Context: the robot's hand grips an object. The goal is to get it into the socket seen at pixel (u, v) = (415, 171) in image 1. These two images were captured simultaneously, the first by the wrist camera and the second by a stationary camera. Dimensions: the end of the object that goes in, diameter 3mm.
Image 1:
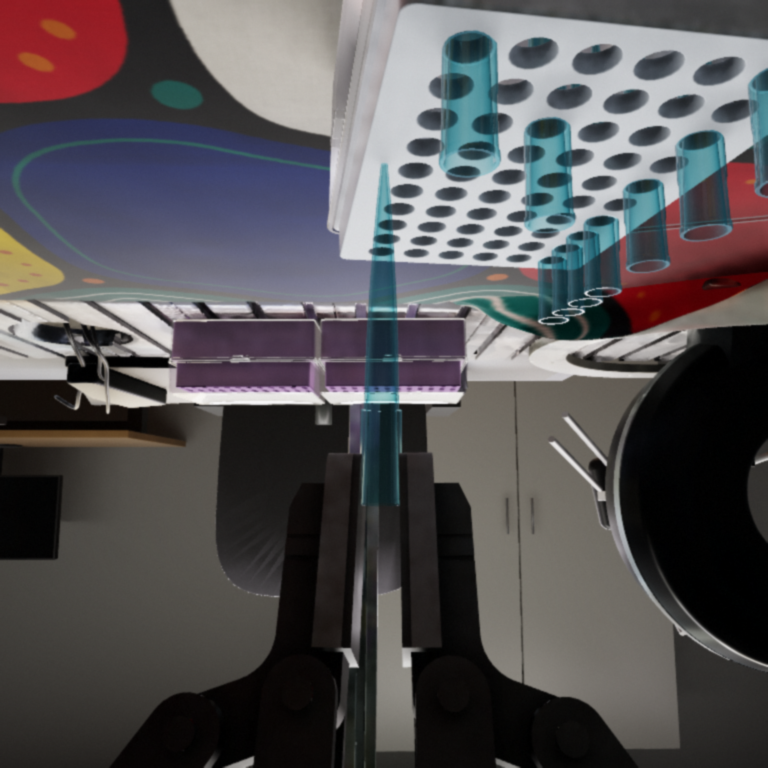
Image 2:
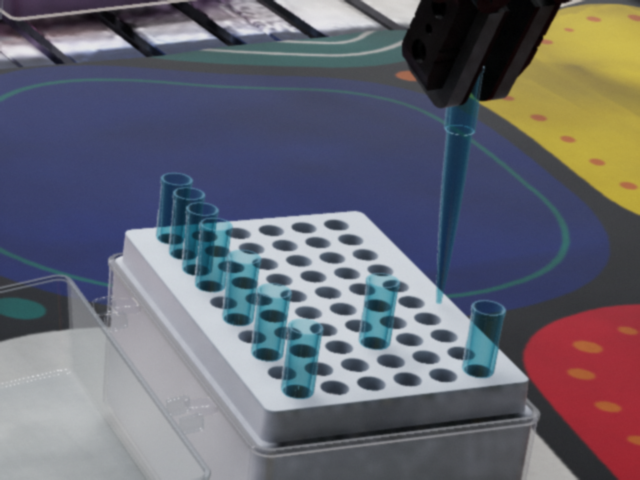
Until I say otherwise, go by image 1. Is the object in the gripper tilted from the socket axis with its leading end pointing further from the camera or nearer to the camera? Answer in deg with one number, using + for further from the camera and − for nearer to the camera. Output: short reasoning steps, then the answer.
If it were straight, the object would be seen about 64° from end-on
It's seen about 66° from end-on
Its back end leans 66 - 64 = 2° further from the camera, so its leading end points nearer to the camera
=> -2
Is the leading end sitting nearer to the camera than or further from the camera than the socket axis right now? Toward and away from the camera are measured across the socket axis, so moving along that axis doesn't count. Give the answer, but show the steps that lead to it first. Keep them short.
Image 1: leading end at (384, 164), socket at (415, 171)
Image 2: leading end at (438, 303), socket at (411, 302)
Let g be the gap along the axis, d the offset away from image 1's camera, and s the offset to the right in image 1
s ≈ -6.7 mm
In image 1 it looks -1.5 mm out along the axis: 0.9 g + 0.43 d + 0.01 s = -1.5
In image 2 it looks 7.6 mm across the axis (right is positive): -0.62 d - 0.78 s = 7.6
Solving: g = 0.2 mm, d = -3.8 mm
=> nearer
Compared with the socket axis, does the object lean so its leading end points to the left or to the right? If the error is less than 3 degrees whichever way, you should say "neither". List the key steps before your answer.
Leading end at (384, 164)
50 mm back along its center line: (381, 400)
If it were straight, that would be at (384, 399)
The difference has a component of 2.9 px to the left
At about 4.93 px/mm, that's 2.9 / 4.93 = 0.6 mm
Its back end leans asin(0.6 / 50) = 1° that way, so its leading end points to the right
=> neither
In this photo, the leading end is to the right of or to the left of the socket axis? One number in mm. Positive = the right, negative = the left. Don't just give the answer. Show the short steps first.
Leading end at (384, 164), socket at (415, 171)
Gap along the axis ≈ 0.2 mm
Pushed straight in, it lands at (384, 163)
Its miss has a component of 31.4 px to the left
Scale that way ≈ 4.67 px/mm
Offset = 31.4 / 4.67 = 6.7 mm
=> -6.7
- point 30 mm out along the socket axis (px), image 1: (416, 305)
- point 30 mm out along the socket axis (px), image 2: (424, 205)
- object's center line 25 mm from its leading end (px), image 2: (448, 221)
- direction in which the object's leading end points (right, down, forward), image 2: [-0.09, 0.92, 0.38]
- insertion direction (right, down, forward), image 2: [-0.10, 0.90, 0.41]
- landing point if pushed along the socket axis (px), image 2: (438, 303)
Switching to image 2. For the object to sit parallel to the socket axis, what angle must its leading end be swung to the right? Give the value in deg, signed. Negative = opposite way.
-1
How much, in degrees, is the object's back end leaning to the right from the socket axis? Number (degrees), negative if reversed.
-1
